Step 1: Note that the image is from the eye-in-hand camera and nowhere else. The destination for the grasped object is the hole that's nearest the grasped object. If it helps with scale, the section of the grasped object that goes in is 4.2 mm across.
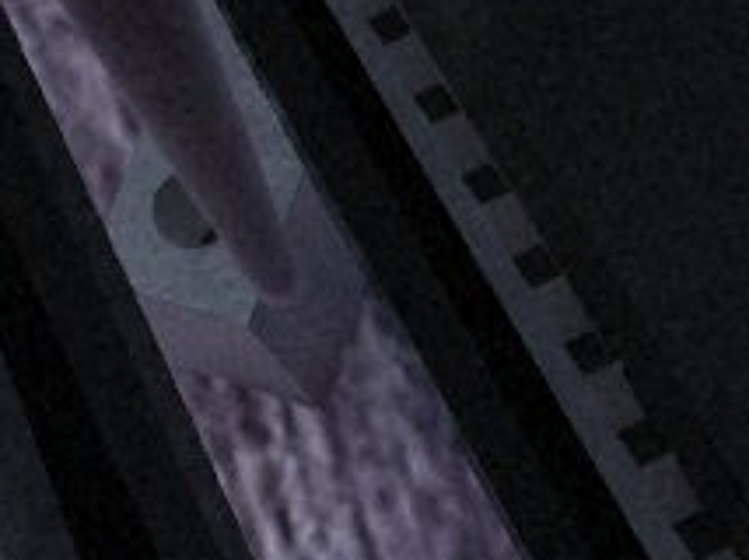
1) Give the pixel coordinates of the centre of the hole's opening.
(193, 207)
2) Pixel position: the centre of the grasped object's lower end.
(281, 287)
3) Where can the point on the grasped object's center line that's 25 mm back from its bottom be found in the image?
(255, 238)
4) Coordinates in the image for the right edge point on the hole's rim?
(234, 205)
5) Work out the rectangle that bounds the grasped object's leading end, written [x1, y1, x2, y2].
[258, 264, 304, 310]
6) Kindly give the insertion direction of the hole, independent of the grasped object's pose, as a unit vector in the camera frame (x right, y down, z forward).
[0.17, 0.31, 0.94]
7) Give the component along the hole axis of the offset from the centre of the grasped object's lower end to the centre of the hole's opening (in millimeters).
1
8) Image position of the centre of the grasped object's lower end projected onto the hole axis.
(191, 205)
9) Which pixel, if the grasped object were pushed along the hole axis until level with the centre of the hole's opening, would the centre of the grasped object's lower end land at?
(282, 289)
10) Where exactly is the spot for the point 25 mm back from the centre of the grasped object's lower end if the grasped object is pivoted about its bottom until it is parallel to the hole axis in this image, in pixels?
(215, 205)
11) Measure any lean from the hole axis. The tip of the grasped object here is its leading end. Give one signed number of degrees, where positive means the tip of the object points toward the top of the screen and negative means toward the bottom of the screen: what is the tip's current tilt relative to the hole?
6
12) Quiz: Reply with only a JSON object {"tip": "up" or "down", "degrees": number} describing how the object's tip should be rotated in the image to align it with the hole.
{"tip": "down", "degrees": 6}
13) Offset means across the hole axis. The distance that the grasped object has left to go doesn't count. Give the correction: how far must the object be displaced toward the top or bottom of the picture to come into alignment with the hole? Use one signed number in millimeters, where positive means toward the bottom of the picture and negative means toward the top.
-7 mm
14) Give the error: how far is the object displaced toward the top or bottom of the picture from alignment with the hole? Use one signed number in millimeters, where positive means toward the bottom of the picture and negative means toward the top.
+7 mm
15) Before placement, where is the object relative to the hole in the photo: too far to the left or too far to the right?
It's too far to the right.
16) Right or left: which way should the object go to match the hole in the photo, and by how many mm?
Left, 8 mm
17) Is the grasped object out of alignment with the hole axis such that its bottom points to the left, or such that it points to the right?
Left
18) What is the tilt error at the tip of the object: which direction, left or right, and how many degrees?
Left, 7°
